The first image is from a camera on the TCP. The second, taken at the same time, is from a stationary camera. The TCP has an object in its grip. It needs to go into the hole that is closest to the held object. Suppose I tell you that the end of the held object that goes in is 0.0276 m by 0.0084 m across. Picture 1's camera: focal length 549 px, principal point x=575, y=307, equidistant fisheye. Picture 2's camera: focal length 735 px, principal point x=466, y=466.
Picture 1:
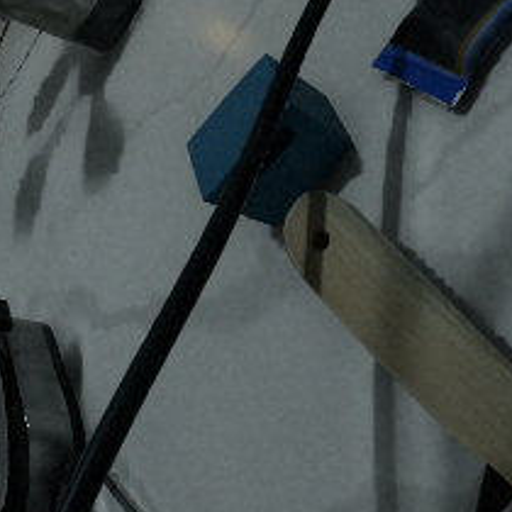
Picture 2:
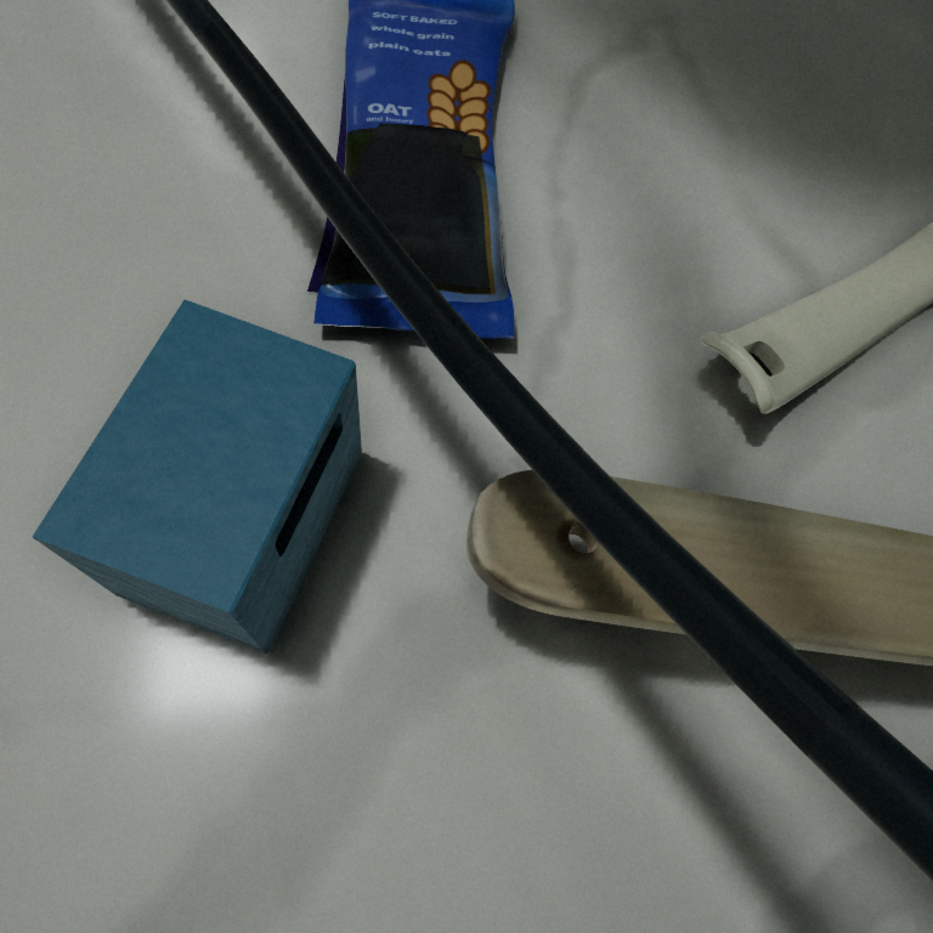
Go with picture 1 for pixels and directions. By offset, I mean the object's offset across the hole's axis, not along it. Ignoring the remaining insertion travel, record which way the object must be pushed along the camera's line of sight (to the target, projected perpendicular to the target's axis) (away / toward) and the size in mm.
Away, 0.9 mm
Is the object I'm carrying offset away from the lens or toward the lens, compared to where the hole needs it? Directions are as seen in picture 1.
It's offset toward the lens.
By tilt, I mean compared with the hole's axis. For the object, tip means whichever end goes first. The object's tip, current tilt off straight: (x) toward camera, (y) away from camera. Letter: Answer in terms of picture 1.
y
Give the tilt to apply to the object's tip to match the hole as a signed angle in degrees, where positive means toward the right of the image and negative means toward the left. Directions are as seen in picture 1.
+11°
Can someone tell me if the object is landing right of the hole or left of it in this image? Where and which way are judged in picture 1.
It's landing right of it.
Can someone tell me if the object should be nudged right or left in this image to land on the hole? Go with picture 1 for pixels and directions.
It should be nudged left.
